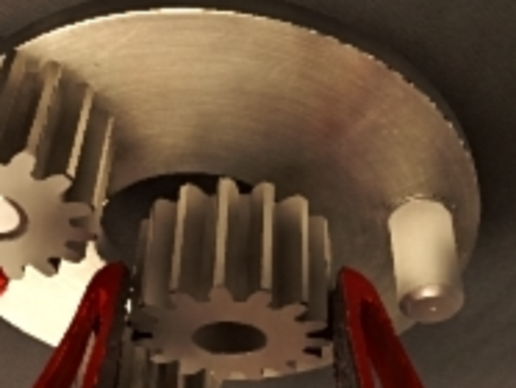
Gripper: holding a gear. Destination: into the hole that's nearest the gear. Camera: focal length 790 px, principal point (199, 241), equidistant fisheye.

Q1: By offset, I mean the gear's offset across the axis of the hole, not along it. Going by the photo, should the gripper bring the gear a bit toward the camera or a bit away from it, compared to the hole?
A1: A bit away from the camera, 15 mm.

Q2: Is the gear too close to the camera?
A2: Yes.

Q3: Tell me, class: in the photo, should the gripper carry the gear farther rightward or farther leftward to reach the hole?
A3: It should carry it farther leftward.

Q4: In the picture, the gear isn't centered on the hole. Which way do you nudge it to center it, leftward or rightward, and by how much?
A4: Leftward, 9 mm

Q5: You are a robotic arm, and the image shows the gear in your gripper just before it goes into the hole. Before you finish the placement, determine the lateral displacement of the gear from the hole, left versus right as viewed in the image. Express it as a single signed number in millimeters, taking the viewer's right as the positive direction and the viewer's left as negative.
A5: +9 mm

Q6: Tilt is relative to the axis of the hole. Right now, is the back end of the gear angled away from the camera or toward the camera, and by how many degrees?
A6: Away from the camera, 4.3 degrees
